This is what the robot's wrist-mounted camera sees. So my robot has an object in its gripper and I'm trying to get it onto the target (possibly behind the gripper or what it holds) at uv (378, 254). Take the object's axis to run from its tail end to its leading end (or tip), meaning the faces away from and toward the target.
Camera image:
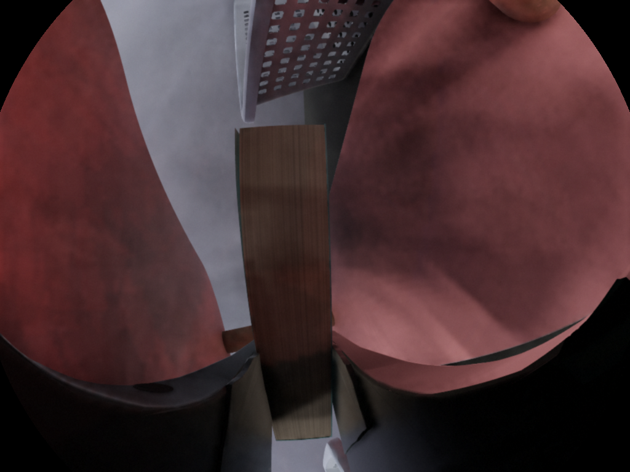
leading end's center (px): (308, 259)
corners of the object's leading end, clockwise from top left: (325, 123), (332, 437), (304, 291), (299, 186)
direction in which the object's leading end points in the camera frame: [0.99, -0.05, 0.10]
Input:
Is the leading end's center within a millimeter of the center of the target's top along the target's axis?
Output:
no
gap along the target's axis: 50 mm
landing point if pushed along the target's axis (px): (366, 245)
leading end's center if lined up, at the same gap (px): (315, 271)
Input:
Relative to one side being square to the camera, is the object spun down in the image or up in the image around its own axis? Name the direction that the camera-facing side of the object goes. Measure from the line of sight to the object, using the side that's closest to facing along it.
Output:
down
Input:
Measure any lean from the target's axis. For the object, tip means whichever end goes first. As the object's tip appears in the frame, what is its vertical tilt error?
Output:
Tip tilted down
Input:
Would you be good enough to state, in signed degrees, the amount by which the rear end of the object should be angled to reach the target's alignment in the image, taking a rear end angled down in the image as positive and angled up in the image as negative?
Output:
+10°
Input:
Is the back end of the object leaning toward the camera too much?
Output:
No
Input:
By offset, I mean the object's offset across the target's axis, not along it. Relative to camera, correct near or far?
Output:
Near
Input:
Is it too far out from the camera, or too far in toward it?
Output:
Too far out from the camera, 14 mm.
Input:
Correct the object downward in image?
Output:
Yes
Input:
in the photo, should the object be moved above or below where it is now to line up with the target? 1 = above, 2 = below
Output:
2
